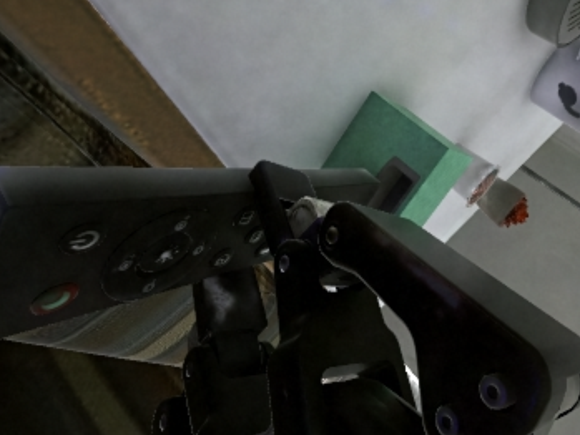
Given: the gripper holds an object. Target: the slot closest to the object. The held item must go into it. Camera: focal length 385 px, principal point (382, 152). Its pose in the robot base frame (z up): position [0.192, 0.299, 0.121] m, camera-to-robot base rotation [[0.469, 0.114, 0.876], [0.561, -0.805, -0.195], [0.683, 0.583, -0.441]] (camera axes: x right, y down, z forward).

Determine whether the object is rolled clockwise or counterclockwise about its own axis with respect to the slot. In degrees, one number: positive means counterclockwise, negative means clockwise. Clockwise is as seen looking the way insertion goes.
0.7

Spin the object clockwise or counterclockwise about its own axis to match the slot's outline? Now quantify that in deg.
Clockwise, 0.7°

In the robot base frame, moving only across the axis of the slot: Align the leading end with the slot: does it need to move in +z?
Yes

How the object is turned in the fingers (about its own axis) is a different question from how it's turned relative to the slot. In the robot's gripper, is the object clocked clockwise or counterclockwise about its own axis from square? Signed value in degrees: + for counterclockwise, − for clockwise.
9.1

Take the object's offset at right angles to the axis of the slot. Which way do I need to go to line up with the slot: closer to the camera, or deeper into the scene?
Closer to the camera.

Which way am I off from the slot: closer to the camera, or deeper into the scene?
Deeper into the scene.

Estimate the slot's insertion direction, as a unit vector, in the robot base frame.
[1.00, 0.00, 0.00]

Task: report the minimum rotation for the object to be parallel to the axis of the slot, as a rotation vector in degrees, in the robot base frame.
[0, -3, -3]

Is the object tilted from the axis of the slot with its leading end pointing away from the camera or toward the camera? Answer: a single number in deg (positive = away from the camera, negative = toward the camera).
0.7

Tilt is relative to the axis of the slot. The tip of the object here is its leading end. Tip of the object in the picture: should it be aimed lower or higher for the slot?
lower

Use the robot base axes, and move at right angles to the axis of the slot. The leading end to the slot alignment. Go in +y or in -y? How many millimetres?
+y, 10 mm

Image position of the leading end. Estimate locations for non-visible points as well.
(354, 202)

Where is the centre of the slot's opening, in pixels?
(380, 201)

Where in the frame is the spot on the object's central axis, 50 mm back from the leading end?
(294, 211)

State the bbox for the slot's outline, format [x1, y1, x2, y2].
[348, 161, 413, 241]

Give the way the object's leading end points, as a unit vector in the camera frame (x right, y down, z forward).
[0.46, 0.04, 0.89]

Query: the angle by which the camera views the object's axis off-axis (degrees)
31.6°

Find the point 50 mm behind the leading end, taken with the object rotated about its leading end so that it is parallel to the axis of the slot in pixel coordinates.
(293, 202)

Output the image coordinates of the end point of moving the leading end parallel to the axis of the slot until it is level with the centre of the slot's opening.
(356, 202)
